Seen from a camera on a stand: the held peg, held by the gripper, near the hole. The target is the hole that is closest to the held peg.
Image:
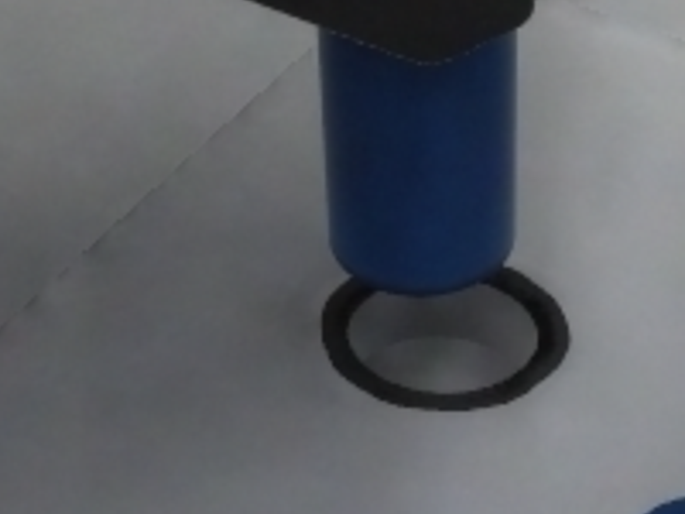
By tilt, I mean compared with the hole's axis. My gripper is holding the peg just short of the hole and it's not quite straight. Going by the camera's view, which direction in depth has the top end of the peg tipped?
Toward the camera
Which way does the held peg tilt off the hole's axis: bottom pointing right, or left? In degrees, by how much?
Right, 3 degrees
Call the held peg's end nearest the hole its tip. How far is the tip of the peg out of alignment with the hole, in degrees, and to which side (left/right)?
3 degrees, right
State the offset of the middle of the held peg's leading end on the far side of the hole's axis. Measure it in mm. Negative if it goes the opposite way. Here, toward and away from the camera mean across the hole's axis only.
-3.0
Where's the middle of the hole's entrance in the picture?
(443, 330)
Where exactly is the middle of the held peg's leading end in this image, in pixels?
(422, 236)
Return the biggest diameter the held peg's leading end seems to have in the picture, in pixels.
187 px
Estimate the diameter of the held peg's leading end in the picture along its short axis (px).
126 px
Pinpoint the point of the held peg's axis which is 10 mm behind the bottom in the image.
(420, 148)
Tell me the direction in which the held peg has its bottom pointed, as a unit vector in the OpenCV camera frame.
[-0.09, 0.76, 0.65]
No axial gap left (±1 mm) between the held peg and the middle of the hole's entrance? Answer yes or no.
No
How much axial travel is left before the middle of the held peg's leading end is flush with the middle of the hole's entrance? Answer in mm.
13.0 mm
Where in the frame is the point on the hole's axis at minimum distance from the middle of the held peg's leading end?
(450, 215)
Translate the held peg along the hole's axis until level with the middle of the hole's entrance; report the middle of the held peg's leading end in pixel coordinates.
(416, 351)
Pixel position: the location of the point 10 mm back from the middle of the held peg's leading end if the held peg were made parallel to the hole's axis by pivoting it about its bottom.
(428, 141)
